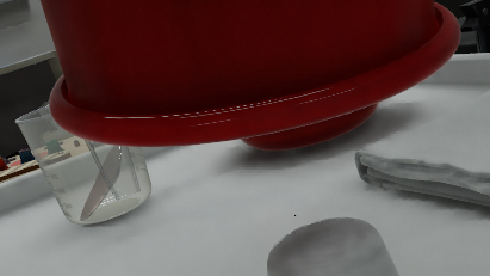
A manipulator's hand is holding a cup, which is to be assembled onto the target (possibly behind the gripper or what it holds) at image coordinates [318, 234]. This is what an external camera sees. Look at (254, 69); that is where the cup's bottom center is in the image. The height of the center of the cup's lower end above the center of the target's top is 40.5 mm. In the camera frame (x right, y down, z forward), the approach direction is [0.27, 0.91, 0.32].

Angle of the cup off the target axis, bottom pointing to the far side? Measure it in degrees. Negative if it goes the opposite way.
8.9
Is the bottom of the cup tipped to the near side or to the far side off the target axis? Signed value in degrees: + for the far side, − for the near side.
8.9
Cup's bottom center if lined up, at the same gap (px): (271, 67)
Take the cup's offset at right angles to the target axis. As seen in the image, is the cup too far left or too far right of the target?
Too far left
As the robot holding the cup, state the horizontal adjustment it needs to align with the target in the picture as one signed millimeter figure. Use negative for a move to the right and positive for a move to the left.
-4 mm
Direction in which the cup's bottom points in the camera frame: [0.17, 0.87, 0.46]
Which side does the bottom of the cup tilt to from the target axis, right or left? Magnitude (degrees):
Left, 5.4 degrees
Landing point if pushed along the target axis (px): (300, 229)
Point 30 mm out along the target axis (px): (284, 113)
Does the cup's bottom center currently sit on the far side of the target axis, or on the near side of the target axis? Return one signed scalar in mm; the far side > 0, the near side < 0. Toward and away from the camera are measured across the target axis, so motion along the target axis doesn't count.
7
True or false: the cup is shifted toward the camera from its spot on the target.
False
